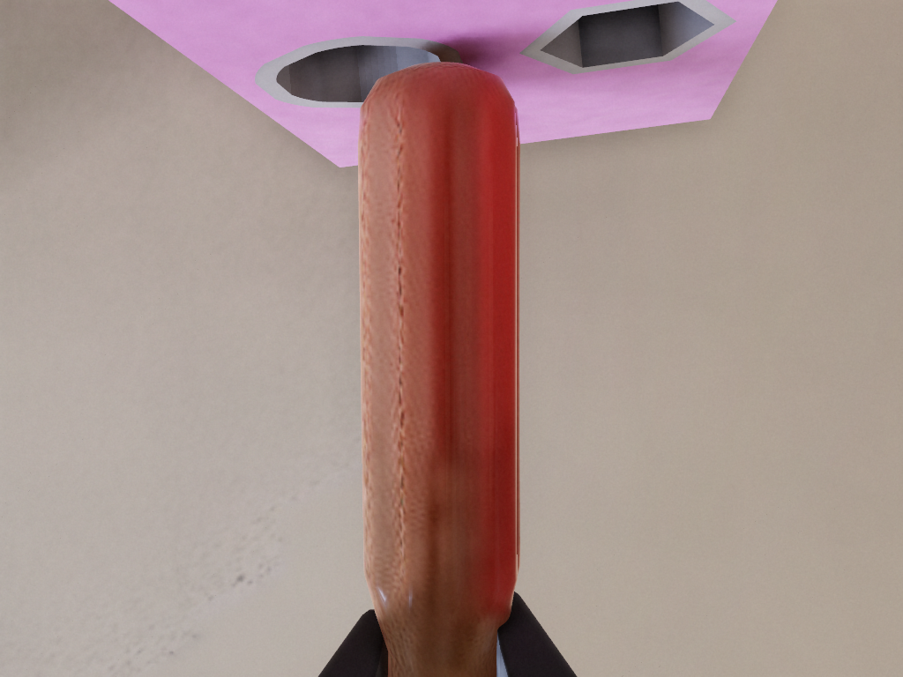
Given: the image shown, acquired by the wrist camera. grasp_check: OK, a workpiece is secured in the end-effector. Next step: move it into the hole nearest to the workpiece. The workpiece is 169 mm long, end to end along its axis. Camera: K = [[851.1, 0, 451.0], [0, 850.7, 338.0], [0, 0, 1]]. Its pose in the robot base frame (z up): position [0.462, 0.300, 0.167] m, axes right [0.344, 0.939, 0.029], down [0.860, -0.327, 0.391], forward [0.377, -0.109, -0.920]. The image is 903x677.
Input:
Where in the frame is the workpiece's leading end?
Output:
(439, 66)
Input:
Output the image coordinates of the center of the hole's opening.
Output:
(361, 76)
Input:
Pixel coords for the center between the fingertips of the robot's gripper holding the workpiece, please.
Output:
(441, 637)
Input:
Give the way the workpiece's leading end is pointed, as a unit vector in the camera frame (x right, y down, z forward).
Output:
[-0.01, -1.00, -0.07]
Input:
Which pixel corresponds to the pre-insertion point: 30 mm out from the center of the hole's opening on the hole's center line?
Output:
(385, 336)
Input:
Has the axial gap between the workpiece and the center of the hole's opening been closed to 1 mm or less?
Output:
Yes
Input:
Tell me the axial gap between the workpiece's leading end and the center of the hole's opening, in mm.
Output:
1 mm
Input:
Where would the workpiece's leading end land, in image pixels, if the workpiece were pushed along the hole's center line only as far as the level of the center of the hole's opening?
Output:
(438, 57)
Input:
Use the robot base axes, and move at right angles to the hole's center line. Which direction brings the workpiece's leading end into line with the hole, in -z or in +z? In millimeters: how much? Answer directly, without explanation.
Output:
-z, 3 mm
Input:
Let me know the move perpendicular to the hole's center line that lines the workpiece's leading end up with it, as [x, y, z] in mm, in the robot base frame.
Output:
[-0.9, -9.1, -3.3]
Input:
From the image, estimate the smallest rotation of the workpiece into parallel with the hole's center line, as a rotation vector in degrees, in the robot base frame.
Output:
[-3, -5, 5]
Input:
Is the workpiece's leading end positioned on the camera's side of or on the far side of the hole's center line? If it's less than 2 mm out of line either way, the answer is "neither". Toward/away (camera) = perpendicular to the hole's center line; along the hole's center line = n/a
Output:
Camera's side
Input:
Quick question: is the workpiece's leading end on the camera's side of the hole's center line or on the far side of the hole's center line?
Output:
Camera's side
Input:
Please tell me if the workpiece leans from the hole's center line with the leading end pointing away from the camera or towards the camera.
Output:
Towards
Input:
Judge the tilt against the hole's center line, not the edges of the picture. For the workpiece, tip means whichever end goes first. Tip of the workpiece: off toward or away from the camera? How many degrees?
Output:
Toward, 5.6°
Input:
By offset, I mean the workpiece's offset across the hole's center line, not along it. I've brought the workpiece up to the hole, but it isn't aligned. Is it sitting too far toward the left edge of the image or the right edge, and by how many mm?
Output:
The right edge, 9 mm
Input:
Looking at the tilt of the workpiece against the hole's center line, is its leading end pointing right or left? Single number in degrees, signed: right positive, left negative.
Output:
4.8
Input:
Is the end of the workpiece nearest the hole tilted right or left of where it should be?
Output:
right
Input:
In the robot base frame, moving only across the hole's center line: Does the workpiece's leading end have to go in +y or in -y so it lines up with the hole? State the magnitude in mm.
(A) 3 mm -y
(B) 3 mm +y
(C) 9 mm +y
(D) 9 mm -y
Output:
D
